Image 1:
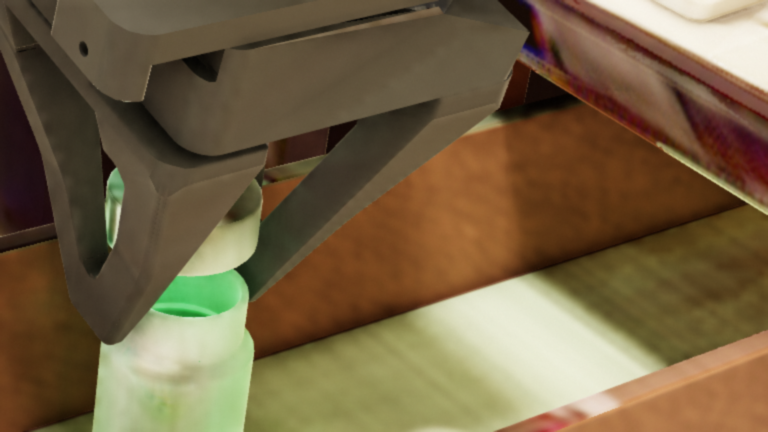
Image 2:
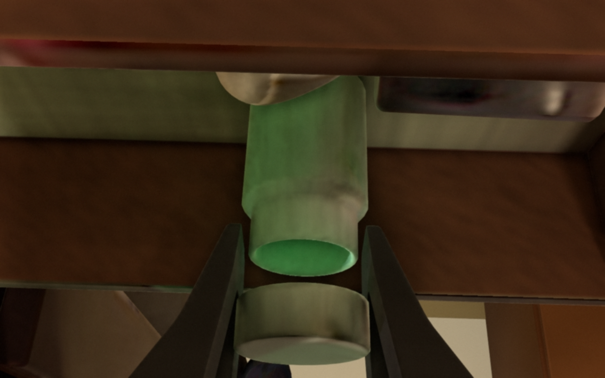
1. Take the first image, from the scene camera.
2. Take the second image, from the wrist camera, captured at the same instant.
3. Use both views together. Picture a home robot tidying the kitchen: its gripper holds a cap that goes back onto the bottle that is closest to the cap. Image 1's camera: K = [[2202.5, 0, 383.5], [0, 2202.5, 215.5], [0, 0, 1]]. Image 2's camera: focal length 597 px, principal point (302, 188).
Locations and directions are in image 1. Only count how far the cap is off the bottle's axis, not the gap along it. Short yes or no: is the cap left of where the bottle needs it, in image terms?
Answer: Yes
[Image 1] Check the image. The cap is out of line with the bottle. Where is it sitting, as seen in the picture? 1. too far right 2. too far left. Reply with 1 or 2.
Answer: 2
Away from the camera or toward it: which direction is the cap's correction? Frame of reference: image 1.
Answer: Toward the camera.
